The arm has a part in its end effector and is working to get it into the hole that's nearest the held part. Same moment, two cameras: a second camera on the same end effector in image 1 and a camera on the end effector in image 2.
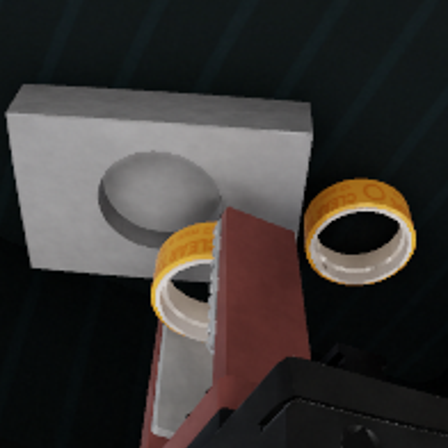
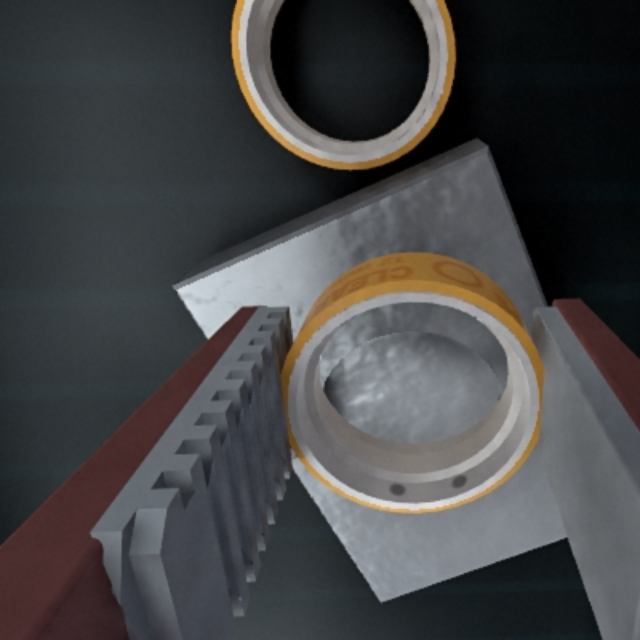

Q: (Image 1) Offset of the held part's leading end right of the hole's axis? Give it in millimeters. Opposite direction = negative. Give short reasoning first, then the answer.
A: Leading end at (218, 268), hole at (159, 203)
Gap along the axis ≈ 16.0 mm
Pushed straight in, it lands at (221, 230)
Its miss has a component of 65.6 px right
Scale that way ≈ 3.47 px/mm
Offset = 65.6 / 3.47 = 18.9 mm
=> +18.9
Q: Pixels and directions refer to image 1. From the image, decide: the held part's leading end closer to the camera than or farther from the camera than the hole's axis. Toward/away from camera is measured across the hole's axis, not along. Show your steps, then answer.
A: Image 1: leading end at (218, 268), hole at (159, 203)
Image 2: leading end at (414, 361), hole at (412, 416)
Let g be the gap along the axis, d the offset away from image 1's camera, and s the offset to the right in image 1
s ≈ 18.9 mm
In image 1 it looks 14.3 mm out along the axis: 0.63 g + 0.77 d - 0.06 s = 14.3
In image 2 it looks 0.3 mm across the axis (right is positive): 0.95 d - 0.33 s = 0.3
Solving: g = 16.1 mm, d = 6.9 mm
=> farther
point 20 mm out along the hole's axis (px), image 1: (149, 250)
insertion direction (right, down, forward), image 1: [-0.03, -0.59, 0.81]
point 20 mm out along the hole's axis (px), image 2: (412, 487)
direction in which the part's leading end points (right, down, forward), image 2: [-0.04, -0.38, 0.93]
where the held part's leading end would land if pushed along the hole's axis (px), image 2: (414, 319)
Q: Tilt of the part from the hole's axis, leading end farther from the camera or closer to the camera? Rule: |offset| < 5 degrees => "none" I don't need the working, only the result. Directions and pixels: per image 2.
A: none
